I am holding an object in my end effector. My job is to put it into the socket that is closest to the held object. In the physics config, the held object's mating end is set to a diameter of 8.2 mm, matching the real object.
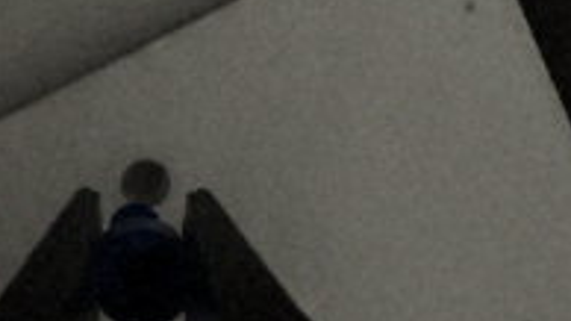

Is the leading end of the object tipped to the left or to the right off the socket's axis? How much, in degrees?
0°
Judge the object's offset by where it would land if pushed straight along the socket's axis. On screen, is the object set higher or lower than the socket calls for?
lower
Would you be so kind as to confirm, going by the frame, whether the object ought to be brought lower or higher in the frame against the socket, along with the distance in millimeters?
Higher, 3 mm
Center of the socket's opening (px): (145, 184)
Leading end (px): (135, 227)
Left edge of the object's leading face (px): (108, 227)
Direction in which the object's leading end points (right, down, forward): [-0.02, -0.13, 0.99]
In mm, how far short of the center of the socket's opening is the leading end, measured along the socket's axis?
Unclear from nearly end-on: roughly 17 to 33 mm. A look from the side would help.
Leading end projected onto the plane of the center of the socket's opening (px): (130, 201)
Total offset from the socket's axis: 4 mm
